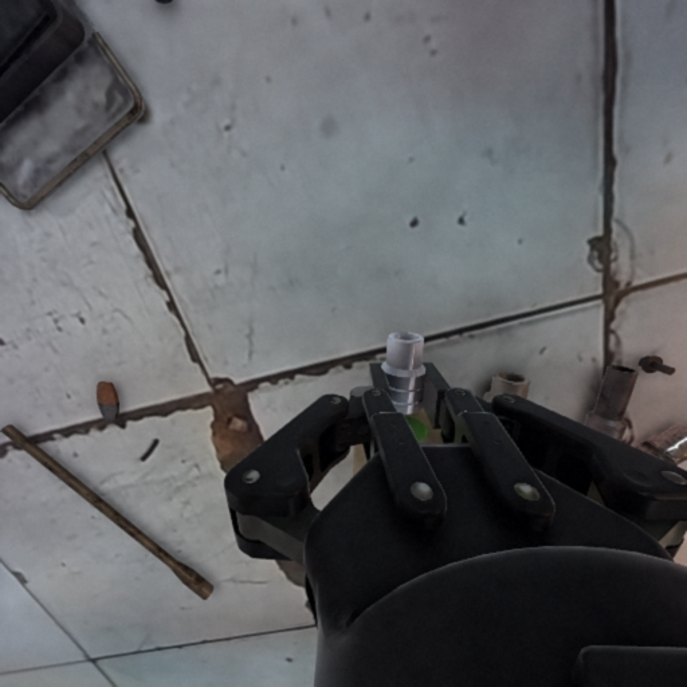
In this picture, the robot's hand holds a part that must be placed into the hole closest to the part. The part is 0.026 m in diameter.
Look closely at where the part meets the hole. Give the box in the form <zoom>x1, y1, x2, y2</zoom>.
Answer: <zoom>300, 340, 460, 500</zoom>
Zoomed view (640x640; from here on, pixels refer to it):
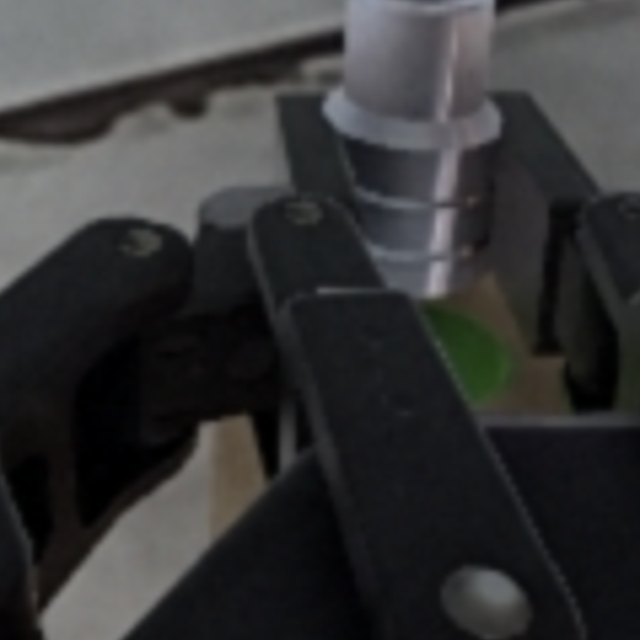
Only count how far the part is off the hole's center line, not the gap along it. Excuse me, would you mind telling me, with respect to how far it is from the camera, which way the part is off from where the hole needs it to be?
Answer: Too near the camera
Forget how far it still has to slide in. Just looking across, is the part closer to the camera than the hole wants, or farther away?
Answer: closer
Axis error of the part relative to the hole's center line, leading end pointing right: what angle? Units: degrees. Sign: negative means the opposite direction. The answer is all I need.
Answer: 0.3
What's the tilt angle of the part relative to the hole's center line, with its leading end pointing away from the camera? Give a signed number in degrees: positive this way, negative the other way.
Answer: 0.3
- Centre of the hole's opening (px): (419, 351)
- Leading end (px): (401, 253)
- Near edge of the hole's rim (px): (416, 403)
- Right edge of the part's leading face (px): (490, 264)
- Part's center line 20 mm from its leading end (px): (410, 133)
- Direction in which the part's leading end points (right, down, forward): [0.00, 0.95, 0.31]
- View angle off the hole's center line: 56.2°
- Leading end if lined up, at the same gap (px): (429, 243)
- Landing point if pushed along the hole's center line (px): (393, 362)
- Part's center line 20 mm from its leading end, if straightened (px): (411, 133)
